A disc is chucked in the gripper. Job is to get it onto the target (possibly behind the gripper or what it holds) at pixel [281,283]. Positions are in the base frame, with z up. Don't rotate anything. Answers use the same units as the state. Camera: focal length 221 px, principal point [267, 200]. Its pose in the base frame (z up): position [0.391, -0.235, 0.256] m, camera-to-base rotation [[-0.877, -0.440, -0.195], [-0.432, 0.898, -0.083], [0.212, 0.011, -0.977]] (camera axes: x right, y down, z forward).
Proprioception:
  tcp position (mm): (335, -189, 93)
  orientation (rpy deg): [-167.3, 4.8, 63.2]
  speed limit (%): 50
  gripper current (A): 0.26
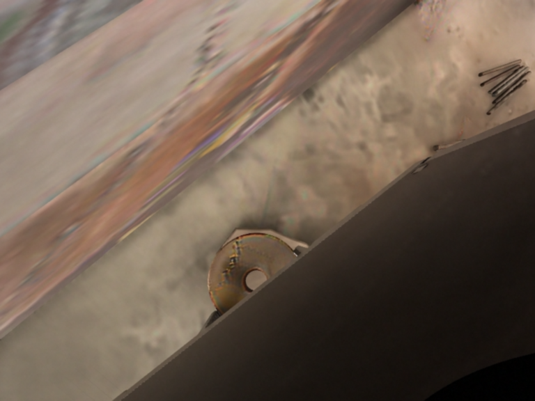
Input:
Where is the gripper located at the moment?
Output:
(335, -189, 93)
